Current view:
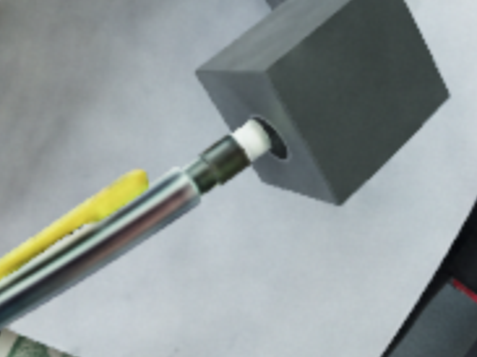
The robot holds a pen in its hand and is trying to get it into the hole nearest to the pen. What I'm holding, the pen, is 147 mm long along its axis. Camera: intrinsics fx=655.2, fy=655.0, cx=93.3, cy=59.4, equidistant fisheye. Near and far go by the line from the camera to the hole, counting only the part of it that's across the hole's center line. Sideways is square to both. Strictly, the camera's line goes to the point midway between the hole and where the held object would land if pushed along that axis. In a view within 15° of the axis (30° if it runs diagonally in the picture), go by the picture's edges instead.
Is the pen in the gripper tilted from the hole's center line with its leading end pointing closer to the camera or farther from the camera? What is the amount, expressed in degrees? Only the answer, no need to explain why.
6 degrees closer
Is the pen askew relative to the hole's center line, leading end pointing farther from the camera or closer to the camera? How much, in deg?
6 degrees closer
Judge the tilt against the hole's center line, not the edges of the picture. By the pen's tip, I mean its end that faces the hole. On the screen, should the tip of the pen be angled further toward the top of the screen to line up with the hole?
Yes
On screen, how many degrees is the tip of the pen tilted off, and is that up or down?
4°, down
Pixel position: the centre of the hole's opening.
(269, 138)
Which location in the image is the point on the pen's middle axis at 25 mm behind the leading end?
(149, 210)
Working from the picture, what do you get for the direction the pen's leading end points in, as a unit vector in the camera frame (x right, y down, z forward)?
[0.84, -0.54, 0.10]
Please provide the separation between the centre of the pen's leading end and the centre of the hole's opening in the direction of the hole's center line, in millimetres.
1.8
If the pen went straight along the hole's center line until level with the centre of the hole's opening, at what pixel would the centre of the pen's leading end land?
(269, 127)
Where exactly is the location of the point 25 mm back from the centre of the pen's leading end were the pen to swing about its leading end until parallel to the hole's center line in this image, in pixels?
(156, 218)
